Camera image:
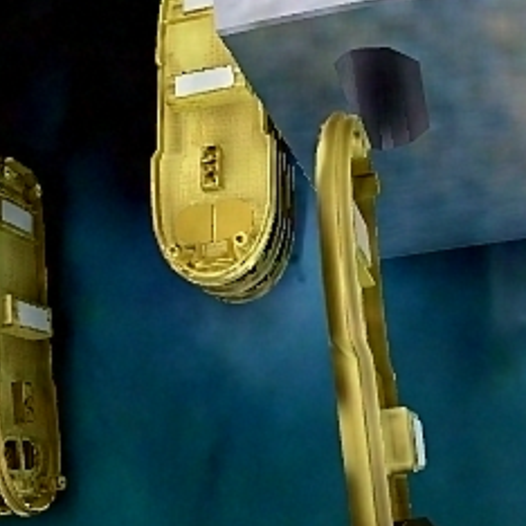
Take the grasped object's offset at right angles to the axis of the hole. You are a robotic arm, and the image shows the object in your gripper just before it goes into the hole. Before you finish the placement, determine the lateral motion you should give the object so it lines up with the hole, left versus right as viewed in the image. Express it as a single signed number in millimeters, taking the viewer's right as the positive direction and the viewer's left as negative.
+6.7 mm
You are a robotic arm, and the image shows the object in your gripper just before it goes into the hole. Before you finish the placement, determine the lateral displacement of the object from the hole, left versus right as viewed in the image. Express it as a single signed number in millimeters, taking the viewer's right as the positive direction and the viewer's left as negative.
-6.7 mm
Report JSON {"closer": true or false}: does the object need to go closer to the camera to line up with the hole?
{"closer": false}
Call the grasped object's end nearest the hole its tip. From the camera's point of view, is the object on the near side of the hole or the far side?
The near side.
